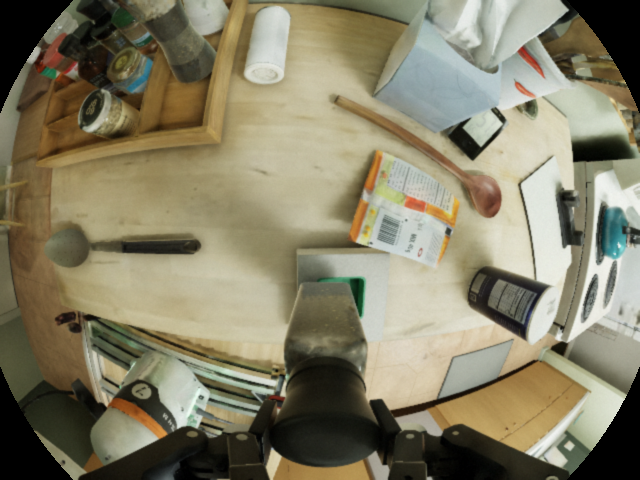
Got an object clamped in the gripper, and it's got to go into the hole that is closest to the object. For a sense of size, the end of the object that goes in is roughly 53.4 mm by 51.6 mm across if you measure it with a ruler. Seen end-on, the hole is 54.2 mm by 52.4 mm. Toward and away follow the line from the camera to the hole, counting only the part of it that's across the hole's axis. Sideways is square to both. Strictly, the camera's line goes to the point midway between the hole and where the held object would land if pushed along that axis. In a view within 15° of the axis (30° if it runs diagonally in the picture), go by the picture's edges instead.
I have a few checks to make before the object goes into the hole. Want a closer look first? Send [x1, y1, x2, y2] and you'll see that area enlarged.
[210, 240, 450, 480]
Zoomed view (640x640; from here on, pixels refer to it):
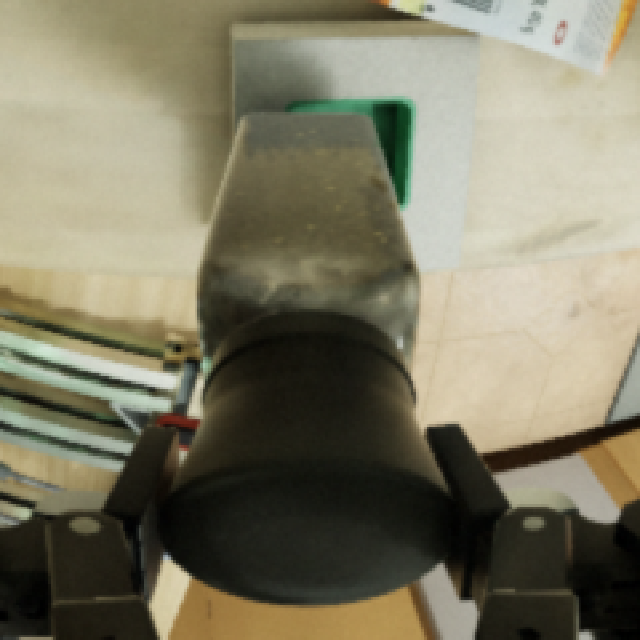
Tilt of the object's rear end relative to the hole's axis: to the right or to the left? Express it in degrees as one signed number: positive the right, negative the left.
-7.6
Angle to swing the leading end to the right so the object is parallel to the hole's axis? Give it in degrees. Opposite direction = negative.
-7.6
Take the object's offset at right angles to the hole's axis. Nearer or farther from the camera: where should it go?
farther
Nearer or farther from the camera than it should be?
nearer
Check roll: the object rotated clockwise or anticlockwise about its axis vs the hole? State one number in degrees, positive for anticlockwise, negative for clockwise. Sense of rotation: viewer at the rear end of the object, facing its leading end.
0.2
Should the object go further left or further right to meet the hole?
right
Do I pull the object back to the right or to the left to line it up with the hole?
right
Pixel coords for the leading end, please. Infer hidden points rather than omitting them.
[306, 169]
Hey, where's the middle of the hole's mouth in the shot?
[349, 160]
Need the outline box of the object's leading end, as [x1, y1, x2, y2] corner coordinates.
[241, 110, 372, 223]
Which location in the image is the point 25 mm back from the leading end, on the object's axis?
[306, 196]
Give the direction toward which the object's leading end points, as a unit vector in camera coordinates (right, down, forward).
[0.02, -0.15, 0.99]
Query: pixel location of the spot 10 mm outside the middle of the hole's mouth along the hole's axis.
[354, 168]
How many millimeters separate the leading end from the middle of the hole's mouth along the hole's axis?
Can't tell exactly from this far: probably 0 to 23 mm. A closer look would help.
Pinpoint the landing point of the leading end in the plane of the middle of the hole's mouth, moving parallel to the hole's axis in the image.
[300, 154]
